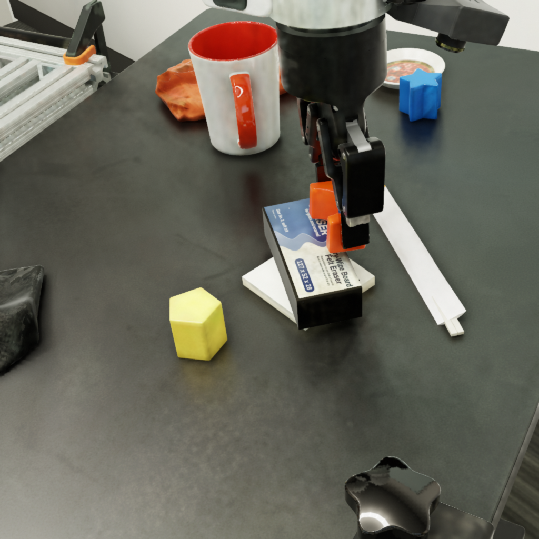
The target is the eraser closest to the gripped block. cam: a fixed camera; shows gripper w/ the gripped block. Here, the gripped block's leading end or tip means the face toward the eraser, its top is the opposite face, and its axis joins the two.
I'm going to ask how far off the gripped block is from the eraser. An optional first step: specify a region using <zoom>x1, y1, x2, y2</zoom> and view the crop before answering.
<zoom>190, 150, 440, 400</zoom>
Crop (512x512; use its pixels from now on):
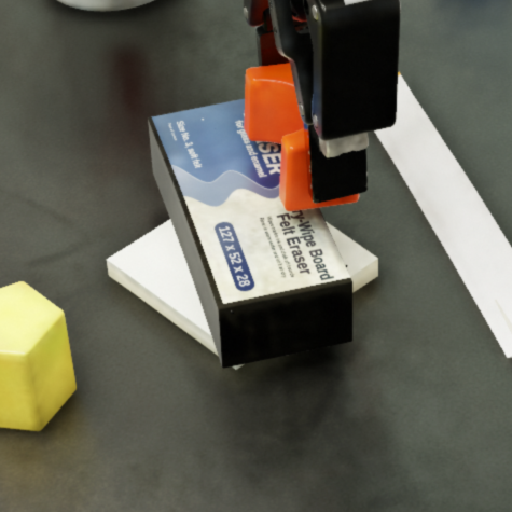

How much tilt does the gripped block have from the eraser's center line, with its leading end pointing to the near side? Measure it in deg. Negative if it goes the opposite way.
3

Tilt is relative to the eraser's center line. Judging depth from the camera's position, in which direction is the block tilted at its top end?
Away from the camera's position

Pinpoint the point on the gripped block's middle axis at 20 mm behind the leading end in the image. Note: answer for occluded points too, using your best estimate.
(301, 122)

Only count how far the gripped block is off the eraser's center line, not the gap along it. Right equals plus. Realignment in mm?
-21.8 mm

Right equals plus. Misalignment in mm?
21.8 mm

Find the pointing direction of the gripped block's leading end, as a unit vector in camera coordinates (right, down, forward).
[0.00, 0.80, 0.59]

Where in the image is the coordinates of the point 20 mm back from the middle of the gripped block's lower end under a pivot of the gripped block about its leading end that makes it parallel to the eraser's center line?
(297, 124)

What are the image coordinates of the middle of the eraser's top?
(245, 194)

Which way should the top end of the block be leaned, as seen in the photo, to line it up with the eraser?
Left

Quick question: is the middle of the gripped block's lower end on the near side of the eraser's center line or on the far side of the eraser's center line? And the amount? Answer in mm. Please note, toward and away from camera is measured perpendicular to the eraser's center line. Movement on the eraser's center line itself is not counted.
Far side, 9.1 mm

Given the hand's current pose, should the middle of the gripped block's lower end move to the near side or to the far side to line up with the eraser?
Near side

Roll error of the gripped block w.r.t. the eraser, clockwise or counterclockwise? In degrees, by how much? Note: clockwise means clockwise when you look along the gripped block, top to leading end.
Counterclockwise, 1 degree

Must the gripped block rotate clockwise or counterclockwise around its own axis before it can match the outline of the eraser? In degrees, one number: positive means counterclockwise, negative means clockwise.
-1

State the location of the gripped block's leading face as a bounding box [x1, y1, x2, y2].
[242, 120, 359, 214]

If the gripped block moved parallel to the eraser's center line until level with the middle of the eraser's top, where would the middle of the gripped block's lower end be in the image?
(300, 176)

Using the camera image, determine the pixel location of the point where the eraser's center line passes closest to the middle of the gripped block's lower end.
(244, 183)

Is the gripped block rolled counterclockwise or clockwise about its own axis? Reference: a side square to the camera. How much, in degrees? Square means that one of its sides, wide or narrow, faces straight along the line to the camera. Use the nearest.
Counterclockwise, 19 degrees

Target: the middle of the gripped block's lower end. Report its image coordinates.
(299, 165)

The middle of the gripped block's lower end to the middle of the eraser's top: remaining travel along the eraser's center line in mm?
5.4 mm
